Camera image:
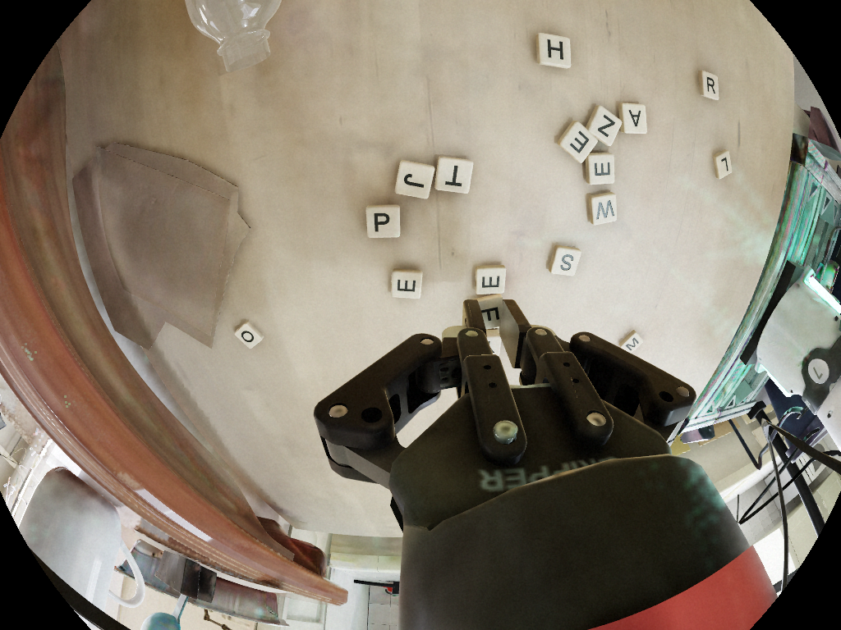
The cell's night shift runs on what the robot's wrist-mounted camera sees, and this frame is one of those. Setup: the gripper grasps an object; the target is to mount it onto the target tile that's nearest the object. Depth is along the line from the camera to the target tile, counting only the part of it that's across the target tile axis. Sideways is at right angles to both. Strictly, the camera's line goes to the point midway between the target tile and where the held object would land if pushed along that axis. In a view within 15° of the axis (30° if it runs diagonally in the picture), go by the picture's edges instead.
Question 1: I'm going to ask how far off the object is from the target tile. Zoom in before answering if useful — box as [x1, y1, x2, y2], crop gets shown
[430, 260, 530, 360]
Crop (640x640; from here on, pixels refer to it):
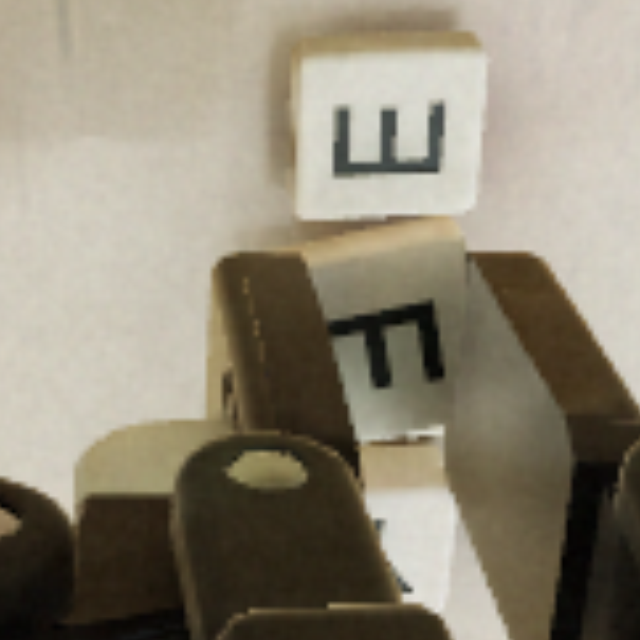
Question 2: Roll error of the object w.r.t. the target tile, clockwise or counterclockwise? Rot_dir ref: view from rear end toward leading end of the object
Counterclockwise
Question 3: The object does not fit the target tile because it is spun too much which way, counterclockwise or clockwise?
counterclockwise
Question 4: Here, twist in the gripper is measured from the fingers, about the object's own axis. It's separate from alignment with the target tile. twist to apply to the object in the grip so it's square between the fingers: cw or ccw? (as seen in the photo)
cw
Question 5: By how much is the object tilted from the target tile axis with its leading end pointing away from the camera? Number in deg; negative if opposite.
+4
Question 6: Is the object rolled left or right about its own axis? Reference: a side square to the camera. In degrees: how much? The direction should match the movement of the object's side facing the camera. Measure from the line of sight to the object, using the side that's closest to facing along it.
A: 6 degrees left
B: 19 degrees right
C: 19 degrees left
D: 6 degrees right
D
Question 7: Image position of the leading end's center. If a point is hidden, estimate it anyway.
[363, 326]
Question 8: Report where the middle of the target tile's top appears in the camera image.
[391, 137]
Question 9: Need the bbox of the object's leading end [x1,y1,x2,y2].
[236, 209, 483, 437]
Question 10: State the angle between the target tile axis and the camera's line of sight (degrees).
31
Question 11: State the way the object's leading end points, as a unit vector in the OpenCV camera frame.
[0.03, -0.51, 0.86]
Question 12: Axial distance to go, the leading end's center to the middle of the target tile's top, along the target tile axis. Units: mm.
29.3 mm
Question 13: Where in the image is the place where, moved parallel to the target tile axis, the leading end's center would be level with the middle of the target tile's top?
[309, 163]
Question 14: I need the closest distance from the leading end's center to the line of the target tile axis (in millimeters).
8.4
